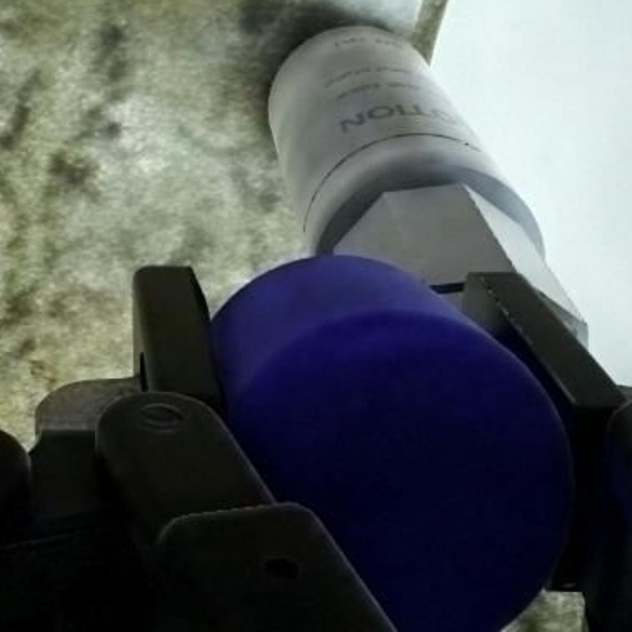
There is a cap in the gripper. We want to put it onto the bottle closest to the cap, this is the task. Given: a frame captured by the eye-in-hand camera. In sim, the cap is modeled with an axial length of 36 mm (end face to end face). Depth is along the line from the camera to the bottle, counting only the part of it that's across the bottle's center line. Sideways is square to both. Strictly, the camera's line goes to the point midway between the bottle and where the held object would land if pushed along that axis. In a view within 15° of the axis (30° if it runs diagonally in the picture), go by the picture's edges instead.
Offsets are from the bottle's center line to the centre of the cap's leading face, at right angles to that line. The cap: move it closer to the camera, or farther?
Farther
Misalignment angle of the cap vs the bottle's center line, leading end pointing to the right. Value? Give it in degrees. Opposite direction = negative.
-8
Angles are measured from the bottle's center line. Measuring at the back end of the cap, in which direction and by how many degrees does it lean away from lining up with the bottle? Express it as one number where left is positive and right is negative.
-8°
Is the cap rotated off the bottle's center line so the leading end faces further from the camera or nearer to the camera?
Further
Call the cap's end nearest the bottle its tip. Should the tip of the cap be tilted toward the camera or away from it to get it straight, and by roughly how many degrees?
Toward the camera, 12°
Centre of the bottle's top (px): (478, 378)
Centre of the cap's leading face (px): (333, 402)
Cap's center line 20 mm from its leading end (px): (370, 455)
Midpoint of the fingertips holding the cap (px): (319, 338)
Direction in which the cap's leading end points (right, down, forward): [0.01, -0.10, 1.00]
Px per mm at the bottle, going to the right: 7.8
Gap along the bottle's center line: 14.8 mm
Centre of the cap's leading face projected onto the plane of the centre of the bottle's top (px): (318, 344)
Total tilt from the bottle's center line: 15°
